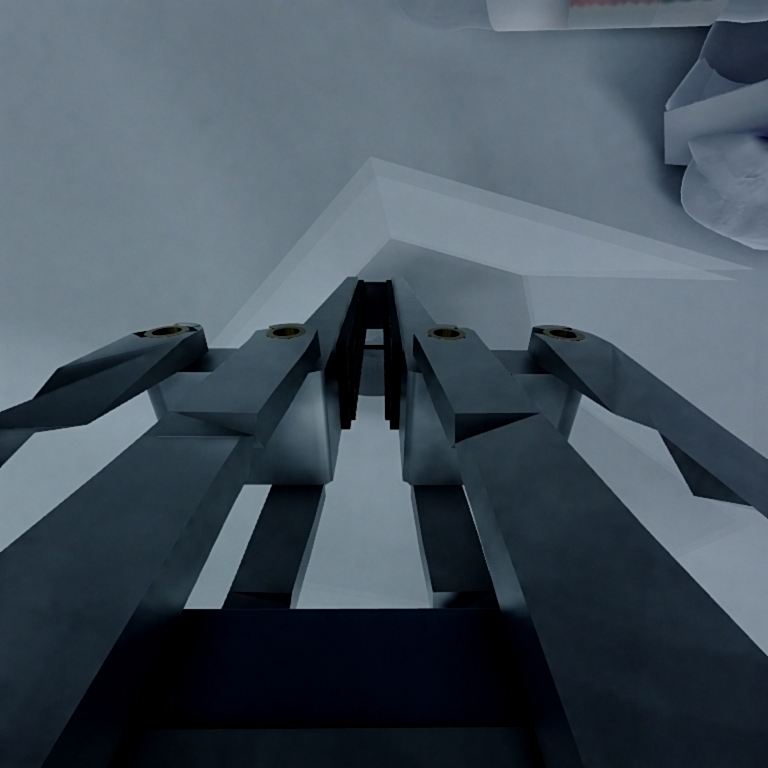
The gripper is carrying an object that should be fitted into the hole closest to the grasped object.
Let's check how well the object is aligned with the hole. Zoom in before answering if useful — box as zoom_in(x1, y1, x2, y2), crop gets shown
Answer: zoom_in(330, 260, 450, 380)
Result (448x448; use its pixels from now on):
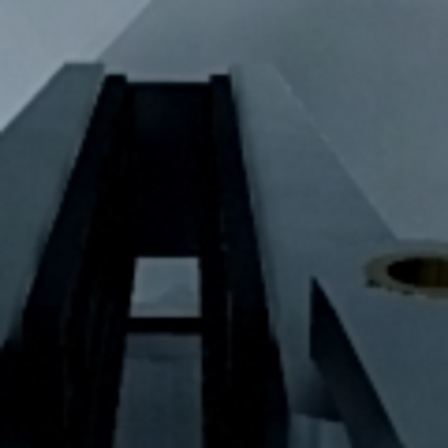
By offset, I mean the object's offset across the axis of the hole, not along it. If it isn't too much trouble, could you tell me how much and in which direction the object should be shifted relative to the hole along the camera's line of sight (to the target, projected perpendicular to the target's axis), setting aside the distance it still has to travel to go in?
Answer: 3.3 mm toward the camera
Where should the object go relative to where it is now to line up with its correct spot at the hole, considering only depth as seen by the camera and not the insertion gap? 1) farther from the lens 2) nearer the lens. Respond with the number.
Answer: 2
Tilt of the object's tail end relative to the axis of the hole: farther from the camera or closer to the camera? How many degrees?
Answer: 11° farther
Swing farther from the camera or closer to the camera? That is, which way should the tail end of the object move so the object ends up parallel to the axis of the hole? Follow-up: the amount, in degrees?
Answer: 11° closer
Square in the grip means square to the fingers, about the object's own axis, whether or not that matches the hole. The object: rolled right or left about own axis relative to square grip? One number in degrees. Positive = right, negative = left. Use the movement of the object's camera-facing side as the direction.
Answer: 0
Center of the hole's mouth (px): (169, 325)
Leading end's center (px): (169, 257)
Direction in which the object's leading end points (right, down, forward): [0.00, 0.99, 0.14]
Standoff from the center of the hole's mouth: 0.71 cm
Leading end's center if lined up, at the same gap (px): (168, 262)
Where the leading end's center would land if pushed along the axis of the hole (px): (170, 319)
